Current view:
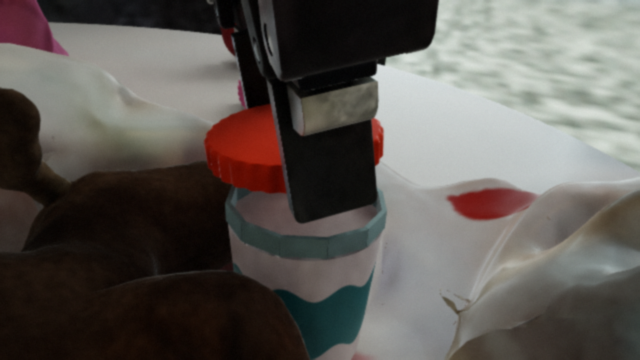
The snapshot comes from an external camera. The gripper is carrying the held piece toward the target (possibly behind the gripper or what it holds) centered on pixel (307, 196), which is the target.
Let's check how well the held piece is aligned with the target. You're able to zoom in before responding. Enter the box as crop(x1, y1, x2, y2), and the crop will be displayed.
crop(170, 20, 490, 340)
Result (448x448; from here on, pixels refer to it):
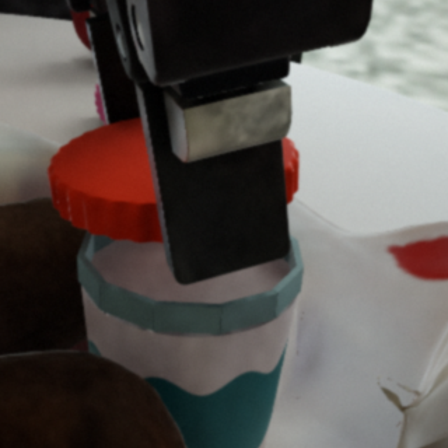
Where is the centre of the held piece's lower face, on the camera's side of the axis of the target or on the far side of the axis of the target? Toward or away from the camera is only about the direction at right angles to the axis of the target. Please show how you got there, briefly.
Lower end at [175, 186], target at [191, 247]
Gap along the axis ≈ 8.7 mm
Pushed straight on, it lands at [174, 223]
Its miss has a component of 23.6 px away from the camera
Scale that way ≈ 2.12 px/mm
Offset = 23.6 / 2.12 = 11.1 mm
Answer: far side
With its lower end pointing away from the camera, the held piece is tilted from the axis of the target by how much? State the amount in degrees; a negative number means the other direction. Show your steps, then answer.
Lower end at [175, 186]
10 mm back along its center line: [172, 141]
If it were straight, that would be at [177, 141]
The difference has a component of 0.4 px towards the camera
At about 1.6 px/mm, that's 0.4 / 1.6 = 0.2 mm
Its back end leans asin(0.2 / 10) = 1° that way, so its lower end points away from the camera
Answer: 1
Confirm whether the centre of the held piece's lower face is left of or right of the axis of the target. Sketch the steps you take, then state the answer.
Lower end at [175, 186], target at [191, 247]
Gap along the axis ≈ 8.7 mm
Pushed straight on, it lands at [174, 223]
Its miss has a component of 18.1 px left
Scale that way ≈ 4.75 px/mm
Offset = 18.1 / 4.75 = 3.8 mm
Answer: left
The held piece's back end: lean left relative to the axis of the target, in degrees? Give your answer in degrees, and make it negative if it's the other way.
6
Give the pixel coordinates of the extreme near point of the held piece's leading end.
[172, 245]
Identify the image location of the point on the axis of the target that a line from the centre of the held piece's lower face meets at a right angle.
[193, 208]
